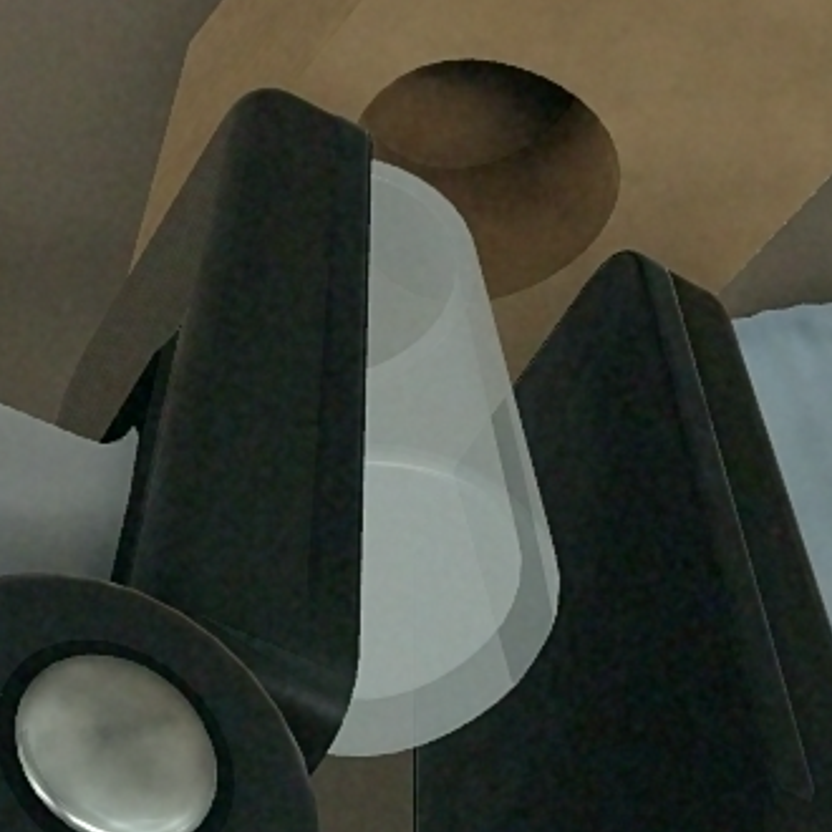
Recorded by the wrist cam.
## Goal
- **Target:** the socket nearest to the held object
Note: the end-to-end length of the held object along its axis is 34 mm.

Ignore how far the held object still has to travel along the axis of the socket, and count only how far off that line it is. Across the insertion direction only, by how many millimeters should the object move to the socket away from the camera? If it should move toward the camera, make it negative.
-3.5 mm
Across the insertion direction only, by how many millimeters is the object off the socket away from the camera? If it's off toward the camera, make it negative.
+3.5 mm
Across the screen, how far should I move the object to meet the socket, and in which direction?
8.5 mm to the right
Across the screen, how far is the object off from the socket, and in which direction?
8.5 mm to the left
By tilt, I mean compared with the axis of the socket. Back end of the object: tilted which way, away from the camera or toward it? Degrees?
Toward the camera, 8.8°
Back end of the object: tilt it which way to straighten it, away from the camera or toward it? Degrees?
Away from the camera, 8.8°
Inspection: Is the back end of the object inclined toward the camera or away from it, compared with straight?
The back end is inclined 8.8° toward the camera.
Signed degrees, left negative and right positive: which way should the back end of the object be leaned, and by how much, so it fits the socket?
-4.2°
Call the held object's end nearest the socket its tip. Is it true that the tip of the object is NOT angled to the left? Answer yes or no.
no
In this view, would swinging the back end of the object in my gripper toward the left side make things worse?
No
